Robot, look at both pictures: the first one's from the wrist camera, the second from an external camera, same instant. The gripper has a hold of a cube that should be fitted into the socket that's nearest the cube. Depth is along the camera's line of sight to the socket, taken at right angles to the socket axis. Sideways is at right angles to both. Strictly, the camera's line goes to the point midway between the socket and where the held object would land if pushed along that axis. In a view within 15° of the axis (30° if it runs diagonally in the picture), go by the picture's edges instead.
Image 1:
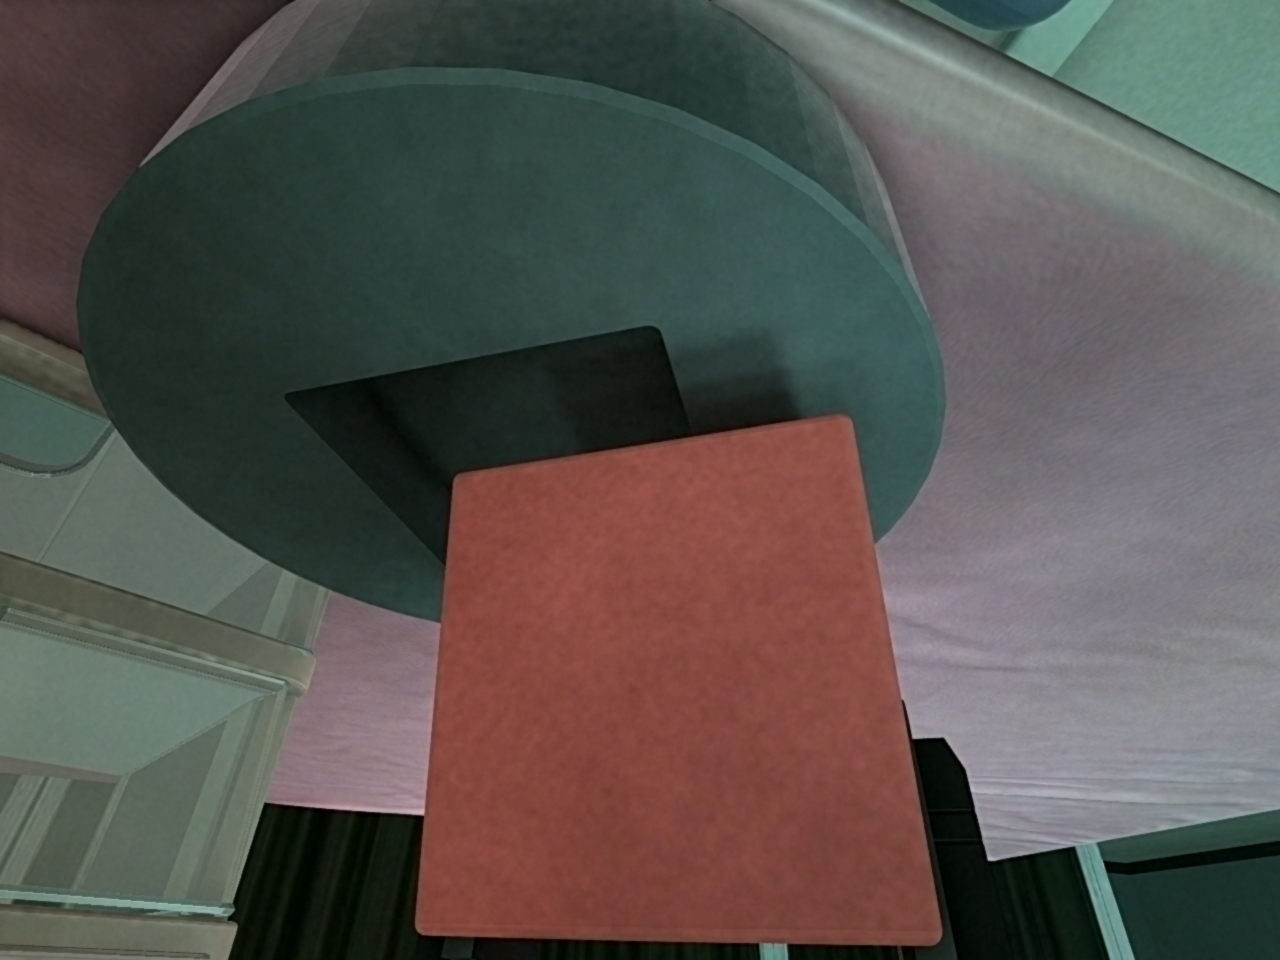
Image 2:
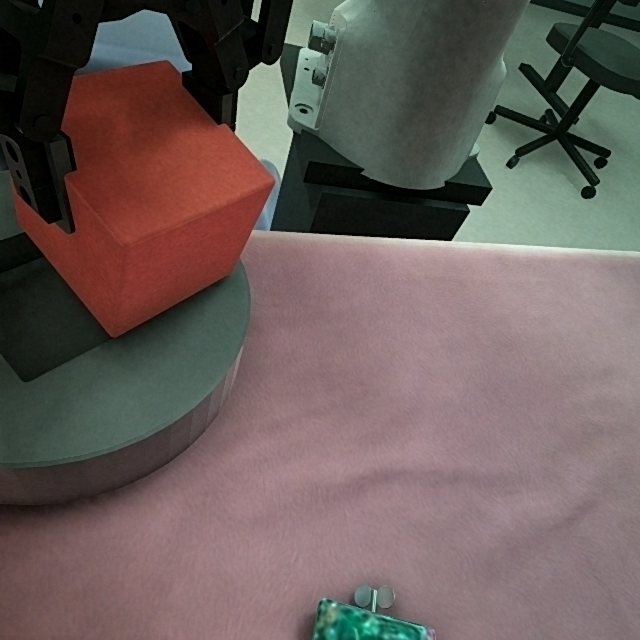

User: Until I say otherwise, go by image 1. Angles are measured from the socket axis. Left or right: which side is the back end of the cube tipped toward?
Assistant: Right

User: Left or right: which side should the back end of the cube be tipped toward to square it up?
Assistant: Left

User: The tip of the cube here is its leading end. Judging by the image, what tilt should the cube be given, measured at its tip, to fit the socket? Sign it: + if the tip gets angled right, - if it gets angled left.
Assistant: 4°

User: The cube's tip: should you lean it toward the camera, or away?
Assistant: away

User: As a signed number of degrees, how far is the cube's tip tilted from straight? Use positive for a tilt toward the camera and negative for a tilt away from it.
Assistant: +12°

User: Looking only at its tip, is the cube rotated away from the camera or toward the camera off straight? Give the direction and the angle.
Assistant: Toward the camera, 12°

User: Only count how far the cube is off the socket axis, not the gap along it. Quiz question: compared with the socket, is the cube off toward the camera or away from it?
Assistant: Toward it

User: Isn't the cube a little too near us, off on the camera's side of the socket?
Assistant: Yes

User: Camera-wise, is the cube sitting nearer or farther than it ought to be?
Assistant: nearer

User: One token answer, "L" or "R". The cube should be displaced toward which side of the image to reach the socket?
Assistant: L

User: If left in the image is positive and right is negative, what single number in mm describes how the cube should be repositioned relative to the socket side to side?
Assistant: +32.4 mm

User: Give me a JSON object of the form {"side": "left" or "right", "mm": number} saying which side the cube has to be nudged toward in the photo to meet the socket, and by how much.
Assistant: {"side": "left", "mm": 32.4}
